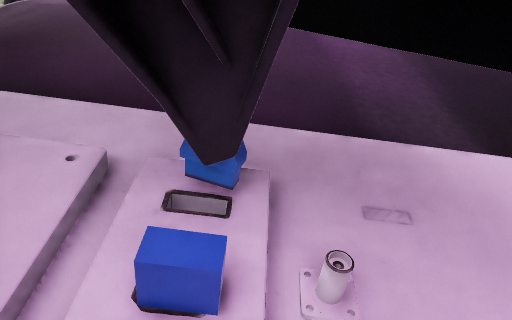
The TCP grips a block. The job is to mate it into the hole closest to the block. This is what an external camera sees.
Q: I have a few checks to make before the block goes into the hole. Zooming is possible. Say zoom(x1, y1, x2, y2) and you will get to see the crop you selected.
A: zoom(140, 130, 290, 280)
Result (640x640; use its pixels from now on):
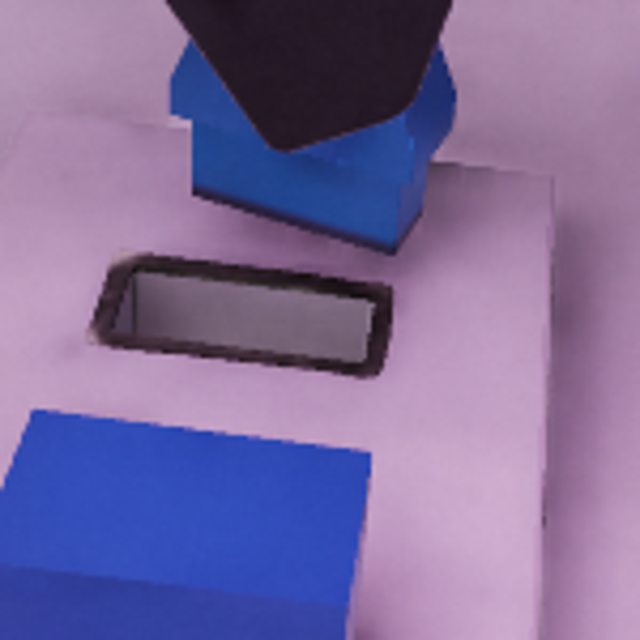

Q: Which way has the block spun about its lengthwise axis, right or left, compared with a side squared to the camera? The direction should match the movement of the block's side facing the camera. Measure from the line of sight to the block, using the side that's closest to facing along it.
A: Left

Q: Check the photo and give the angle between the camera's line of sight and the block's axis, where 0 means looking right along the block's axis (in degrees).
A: 53

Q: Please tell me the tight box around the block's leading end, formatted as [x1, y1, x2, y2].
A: [190, 156, 422, 257]

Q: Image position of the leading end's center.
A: (307, 205)

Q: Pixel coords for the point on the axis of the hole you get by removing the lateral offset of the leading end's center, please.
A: (247, 276)

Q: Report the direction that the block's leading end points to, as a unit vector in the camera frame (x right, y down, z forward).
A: [-0.11, 0.83, 0.55]

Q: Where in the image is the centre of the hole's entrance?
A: (245, 312)

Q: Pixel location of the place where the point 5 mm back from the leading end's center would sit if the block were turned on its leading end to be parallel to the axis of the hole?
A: (310, 158)

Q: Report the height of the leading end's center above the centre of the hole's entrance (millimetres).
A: 3.8

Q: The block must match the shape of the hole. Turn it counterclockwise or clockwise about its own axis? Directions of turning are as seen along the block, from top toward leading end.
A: Counterclockwise

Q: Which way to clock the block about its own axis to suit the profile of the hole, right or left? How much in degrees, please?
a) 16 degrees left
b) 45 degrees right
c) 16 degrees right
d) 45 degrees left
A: c

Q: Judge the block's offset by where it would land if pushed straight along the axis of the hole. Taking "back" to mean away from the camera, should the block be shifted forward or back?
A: forward

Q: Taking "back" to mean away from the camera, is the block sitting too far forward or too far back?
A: too far back

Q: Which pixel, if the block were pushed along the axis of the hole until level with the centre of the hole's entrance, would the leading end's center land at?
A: (304, 240)
